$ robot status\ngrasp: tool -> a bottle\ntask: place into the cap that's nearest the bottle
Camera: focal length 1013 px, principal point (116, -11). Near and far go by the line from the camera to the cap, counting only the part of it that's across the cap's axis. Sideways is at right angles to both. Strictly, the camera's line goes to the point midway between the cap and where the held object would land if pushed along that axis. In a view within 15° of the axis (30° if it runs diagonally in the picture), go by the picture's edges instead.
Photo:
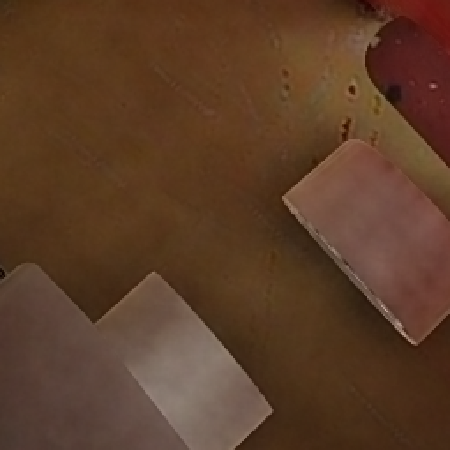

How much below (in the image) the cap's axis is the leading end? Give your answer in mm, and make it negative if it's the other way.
-5.8
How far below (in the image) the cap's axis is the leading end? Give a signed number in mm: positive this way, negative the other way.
-5.8
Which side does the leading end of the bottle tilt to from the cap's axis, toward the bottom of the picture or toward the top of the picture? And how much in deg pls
1 degree up
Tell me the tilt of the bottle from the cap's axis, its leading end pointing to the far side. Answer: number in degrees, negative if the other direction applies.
9
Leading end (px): (211, 339)
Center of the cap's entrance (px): (346, 269)
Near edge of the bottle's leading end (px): (213, 334)
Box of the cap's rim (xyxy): [289, 206, 405, 336]
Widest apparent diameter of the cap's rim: 174 px
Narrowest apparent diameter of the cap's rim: 5 px
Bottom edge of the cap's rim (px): (406, 336)
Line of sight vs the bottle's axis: 87 degrees
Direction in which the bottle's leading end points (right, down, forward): [0.76, -0.62, 0.20]
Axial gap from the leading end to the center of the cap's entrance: 22.4 mm
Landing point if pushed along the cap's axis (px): (322, 238)
